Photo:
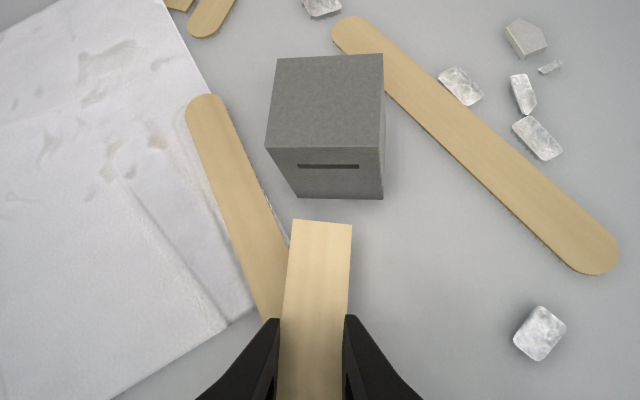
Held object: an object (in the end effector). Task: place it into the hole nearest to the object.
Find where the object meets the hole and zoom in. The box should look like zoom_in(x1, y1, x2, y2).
zoom_in(160, 30, 530, 400)
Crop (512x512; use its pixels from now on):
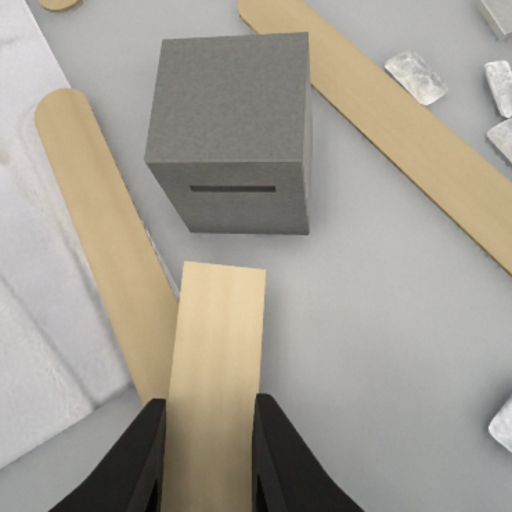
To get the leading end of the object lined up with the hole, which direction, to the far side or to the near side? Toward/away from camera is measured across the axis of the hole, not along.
near side
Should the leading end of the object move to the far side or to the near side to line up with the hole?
near side
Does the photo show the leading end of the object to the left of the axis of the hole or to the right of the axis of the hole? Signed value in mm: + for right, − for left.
0
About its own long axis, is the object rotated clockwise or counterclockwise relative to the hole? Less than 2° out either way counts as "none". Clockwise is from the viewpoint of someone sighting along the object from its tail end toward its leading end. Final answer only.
clockwise
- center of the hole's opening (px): (232, 188)
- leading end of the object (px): (224, 266)
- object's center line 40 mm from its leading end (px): (208, 451)
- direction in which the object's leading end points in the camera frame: [0.08, -0.94, 0.34]
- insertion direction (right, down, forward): [0.09, -0.94, 0.34]
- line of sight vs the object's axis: 73.2°
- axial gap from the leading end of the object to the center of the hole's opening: 19 mm
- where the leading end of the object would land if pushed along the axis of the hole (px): (231, 191)
